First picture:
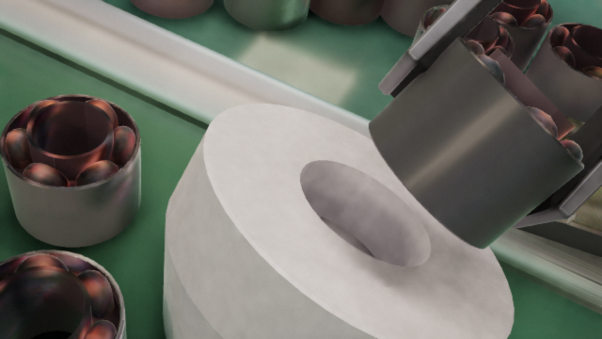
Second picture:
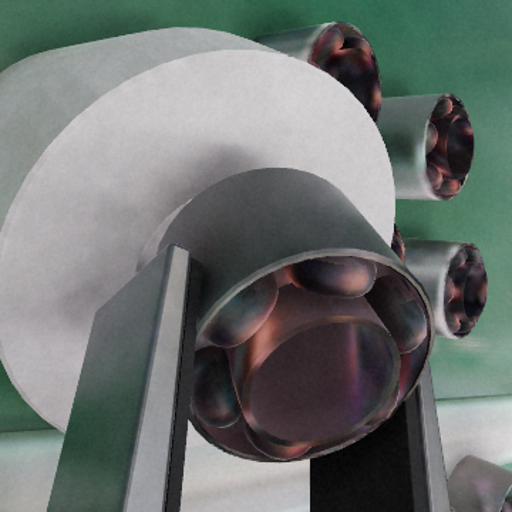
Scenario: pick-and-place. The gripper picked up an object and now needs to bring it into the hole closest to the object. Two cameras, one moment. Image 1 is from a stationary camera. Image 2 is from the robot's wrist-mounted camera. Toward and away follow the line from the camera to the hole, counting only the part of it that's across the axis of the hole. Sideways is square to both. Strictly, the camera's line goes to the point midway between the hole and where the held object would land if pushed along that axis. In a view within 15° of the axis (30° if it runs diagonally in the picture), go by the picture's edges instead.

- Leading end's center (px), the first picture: (426, 183)
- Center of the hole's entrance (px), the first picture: (366, 209)
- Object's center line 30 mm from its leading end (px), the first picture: (514, 106)
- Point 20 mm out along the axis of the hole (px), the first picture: (403, 159)
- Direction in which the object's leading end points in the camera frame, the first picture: [-0.68, 0.66, 0.32]
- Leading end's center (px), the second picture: (262, 268)
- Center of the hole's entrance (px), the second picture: (223, 275)
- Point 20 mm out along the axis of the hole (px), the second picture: (264, 315)
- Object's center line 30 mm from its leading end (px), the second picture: (309, 358)
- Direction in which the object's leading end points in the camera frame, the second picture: [-0.28, -0.50, 0.82]
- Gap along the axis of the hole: 22 mm
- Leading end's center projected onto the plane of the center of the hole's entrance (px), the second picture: (214, 225)
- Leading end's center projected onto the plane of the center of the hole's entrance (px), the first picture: (381, 241)

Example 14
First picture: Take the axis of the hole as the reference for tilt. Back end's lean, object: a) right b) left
a

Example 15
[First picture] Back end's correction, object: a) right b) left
b

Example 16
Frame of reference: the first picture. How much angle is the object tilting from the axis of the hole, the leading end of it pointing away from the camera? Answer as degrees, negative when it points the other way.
-9.3

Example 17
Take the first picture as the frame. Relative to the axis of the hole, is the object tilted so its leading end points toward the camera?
Yes

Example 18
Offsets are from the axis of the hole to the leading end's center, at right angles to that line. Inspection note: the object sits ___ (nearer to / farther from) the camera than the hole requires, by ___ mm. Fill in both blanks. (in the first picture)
Nearer to, 11 mm

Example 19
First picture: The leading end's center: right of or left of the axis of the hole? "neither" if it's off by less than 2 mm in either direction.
Right

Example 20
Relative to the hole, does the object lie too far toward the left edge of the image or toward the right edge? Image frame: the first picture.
It lies too far toward the right edge.

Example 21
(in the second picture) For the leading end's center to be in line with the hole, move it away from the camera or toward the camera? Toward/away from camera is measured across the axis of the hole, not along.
Away
